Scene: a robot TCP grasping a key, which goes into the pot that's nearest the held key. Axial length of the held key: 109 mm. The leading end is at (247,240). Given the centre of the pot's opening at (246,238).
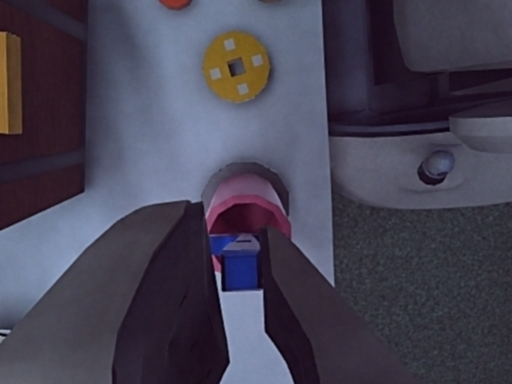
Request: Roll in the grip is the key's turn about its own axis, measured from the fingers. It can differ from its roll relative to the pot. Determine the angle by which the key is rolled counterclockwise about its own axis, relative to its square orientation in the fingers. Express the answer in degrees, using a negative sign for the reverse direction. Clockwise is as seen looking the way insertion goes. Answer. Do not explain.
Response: -1.6

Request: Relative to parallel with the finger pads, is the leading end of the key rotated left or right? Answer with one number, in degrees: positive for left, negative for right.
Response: 0.4

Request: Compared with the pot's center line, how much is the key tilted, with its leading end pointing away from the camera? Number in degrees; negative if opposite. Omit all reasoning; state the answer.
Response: 17.4

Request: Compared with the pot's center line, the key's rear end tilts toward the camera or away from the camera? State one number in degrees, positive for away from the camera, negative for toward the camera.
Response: -17.4

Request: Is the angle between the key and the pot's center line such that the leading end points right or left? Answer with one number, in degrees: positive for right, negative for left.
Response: 0.7

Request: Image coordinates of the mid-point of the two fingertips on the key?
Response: (241,224)

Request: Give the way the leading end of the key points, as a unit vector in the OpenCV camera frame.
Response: [-0.02, 0.09, 1.00]

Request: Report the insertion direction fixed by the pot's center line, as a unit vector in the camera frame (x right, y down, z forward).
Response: [-0.04, -0.21, 0.98]

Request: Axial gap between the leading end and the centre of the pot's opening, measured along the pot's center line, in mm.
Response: 3.1 mm

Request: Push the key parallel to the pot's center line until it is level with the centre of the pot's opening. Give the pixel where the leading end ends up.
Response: (246,238)

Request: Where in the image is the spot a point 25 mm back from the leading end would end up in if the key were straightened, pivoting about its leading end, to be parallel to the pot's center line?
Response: (247,261)

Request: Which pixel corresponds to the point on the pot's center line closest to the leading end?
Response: (246,241)
